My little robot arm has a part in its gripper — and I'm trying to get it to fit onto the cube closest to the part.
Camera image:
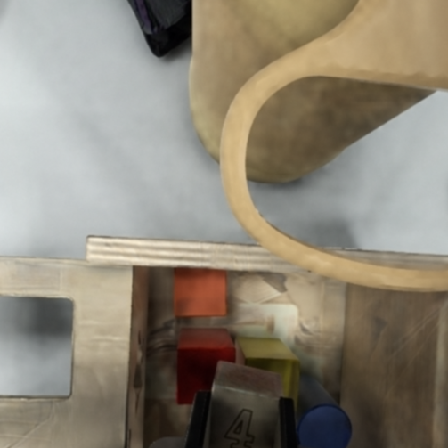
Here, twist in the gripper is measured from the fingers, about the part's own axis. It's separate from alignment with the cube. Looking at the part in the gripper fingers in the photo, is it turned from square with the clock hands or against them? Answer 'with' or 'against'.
with
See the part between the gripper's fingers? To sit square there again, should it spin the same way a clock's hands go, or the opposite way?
It should spin the opposite way to a clock's hands, by 8°.
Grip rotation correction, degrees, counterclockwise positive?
+8°
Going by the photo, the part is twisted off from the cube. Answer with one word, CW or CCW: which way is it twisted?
CW
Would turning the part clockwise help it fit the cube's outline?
No.
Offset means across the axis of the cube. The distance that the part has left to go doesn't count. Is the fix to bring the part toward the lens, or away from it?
Toward the lens, 7.3 mm.
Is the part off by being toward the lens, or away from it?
Away from the lens, 7.3 mm.
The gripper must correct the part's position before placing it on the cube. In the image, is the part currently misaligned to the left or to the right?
To the right
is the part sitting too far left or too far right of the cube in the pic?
too far right
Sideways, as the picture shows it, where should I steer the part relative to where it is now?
Further left
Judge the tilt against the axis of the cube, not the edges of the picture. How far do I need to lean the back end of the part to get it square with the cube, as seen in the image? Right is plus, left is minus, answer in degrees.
8°
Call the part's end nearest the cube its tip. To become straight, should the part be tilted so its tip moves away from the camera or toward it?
It should be tilted so its tip moves away from the camera.
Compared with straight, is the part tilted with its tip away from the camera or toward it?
It's tilted with its tip toward the camera.
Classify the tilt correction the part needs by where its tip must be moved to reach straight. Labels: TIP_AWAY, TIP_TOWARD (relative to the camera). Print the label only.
TIP_AWAY
